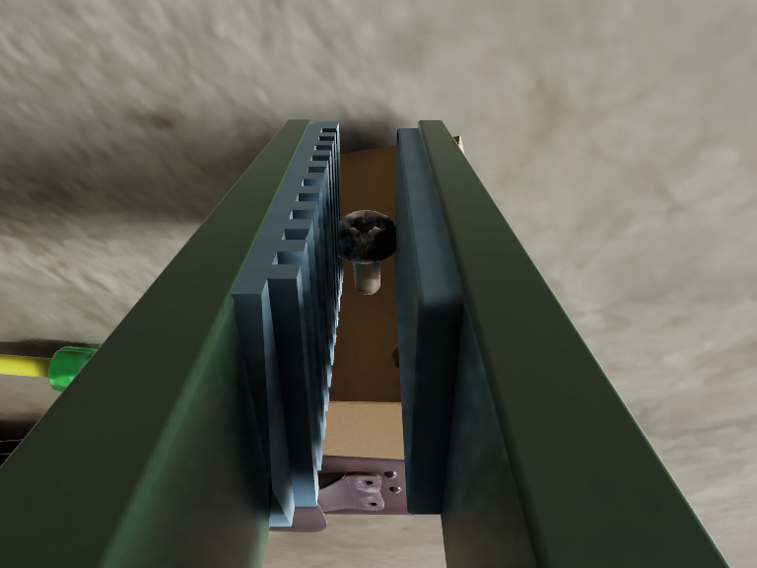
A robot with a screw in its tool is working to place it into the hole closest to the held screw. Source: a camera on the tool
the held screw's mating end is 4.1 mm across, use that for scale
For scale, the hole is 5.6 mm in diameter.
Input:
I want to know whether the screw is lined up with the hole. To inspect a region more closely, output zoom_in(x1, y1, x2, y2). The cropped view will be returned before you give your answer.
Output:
zoom_in(230, 180, 480, 430)
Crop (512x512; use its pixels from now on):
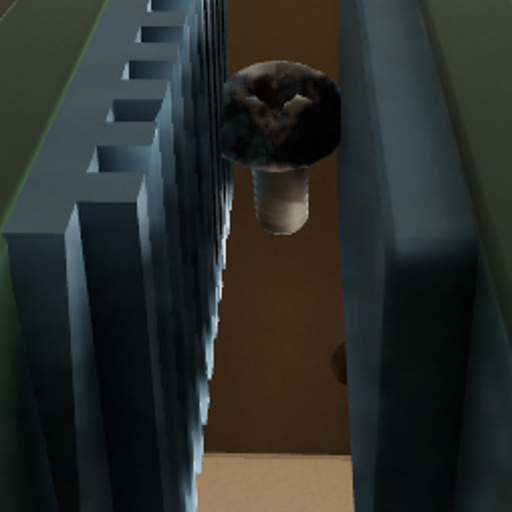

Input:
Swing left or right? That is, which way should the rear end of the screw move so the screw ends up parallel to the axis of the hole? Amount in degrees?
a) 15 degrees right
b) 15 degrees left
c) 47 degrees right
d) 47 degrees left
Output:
b

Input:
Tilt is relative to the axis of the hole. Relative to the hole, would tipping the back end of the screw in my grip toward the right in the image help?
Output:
No

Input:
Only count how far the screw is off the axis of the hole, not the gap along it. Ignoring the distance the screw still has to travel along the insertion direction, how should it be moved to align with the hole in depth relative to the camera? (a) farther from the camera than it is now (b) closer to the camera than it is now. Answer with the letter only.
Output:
a

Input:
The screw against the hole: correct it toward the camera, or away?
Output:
away

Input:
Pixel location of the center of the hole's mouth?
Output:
[358, 360]

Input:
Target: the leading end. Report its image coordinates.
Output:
[282, 217]

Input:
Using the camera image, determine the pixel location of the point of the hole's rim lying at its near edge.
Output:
[369, 383]

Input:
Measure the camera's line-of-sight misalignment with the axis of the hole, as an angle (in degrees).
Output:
36

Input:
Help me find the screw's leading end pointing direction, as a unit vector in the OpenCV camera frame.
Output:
[0.02, 0.66, 0.75]

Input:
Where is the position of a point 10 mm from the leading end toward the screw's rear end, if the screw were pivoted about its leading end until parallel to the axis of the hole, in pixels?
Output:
[240, 130]

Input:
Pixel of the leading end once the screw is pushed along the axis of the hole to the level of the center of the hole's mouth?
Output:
[359, 375]

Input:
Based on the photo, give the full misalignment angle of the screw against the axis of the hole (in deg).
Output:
16

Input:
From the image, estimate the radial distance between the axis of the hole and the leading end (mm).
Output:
2
